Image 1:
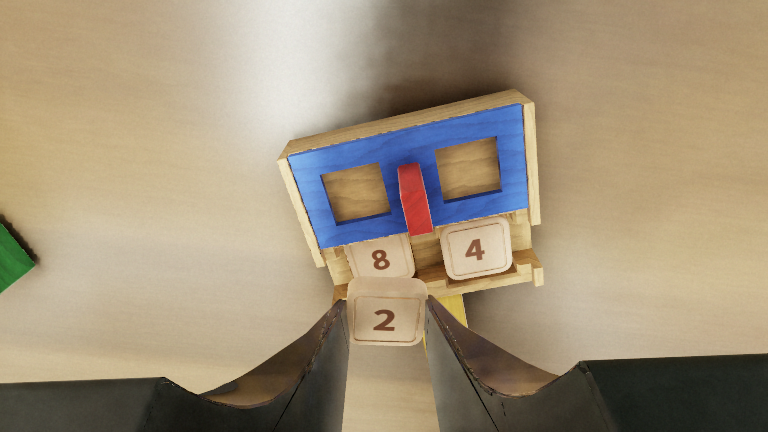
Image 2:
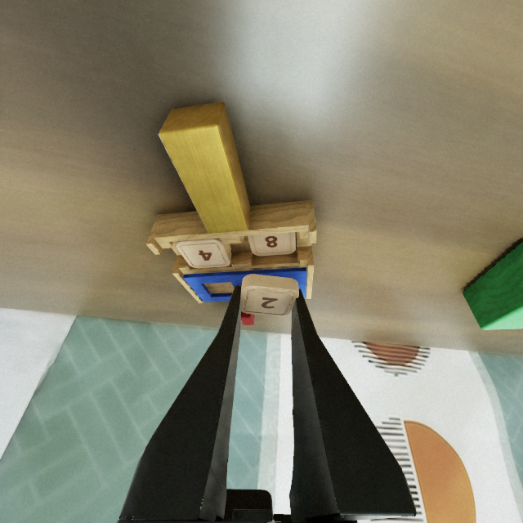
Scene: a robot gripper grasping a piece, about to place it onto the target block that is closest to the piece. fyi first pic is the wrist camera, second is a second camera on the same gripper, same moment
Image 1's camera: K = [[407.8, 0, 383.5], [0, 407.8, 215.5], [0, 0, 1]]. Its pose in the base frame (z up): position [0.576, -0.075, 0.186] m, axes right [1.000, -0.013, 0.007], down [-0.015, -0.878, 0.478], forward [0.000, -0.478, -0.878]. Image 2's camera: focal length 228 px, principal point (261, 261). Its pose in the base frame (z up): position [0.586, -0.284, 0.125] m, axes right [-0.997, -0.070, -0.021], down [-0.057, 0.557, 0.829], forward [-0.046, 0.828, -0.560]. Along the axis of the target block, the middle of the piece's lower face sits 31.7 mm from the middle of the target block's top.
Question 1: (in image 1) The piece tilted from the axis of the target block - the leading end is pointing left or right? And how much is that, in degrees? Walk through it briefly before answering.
Leading end at (385, 304)
10 mm back along its center line: (386, 325)
If it were straight, that would be at (386, 323)
The difference has a component of 0.2 px right
At about 2.89 px/mm, that's 0.2 / 2.89 = 0.1 mm
Its tail end leans asin(0.1 / 10) = 1° that way, so its leading end points left
Answer: Left, 1 deg
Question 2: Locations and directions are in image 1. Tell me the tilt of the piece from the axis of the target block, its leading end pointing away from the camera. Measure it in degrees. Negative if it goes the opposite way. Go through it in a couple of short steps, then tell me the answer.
Leading end at (385, 304)
10 mm back along its center line: (386, 325)
If it were straight, that would be at (386, 323)
The difference has a component of 2.0 px away from the camera
At about 2.17 px/mm, that's 2.0 / 2.17 = 0.9 mm
Its tail end leans asin(0.9 / 10) = 5° that way, so its leading end points toward the camera
Answer: -5
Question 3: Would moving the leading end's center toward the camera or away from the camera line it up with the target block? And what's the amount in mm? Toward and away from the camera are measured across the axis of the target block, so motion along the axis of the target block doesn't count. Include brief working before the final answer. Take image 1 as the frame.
Image 1: leading end at (385, 304), target block at (379, 259)
Image 2: leading end at (267, 290), target block at (272, 242)
Let g be the gap along the axis, d the offset away from image 1's camera, and s the offset to the right in image 1
s ≈ 2.3 mm
In image 1 it looks 16.5 mm out along the axis: 0.57 g + 0.82 d - 0.01 s = 16.5
In image 2 it looks 25.6 mm out along the axis: 0.78 g - 0.62 d - 0.08 s = 25.6
Solving: g = 31.6 mm, d = -1.8 mm
Answer: Away, 1.8 mm
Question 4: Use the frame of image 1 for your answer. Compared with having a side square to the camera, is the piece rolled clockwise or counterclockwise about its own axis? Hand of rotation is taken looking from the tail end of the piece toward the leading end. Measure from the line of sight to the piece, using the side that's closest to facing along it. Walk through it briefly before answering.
Across its leading end, its midline runs from (347, 303) to (423, 305)
Square to the camera, that would run from (347, 305) to (423, 303)
So it's rolled about 5° clockwise
Answer: Clockwise
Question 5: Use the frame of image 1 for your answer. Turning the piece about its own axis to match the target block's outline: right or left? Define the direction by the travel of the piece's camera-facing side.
Left
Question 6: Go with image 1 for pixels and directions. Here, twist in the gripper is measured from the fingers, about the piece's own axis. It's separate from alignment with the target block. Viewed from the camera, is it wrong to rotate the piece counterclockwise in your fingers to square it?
No
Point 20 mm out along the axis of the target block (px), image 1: (379, 288)
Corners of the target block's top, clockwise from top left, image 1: (339, 239), (404, 225), (417, 278), (356, 290)
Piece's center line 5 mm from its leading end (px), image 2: (267, 298)
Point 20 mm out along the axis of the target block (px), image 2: (272, 270)
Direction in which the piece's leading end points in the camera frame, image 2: [0.02, -0.77, 0.63]
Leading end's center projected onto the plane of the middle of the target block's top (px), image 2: (267, 243)
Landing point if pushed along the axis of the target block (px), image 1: (385, 256)
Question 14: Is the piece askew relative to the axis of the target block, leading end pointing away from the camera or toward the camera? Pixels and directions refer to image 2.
Away
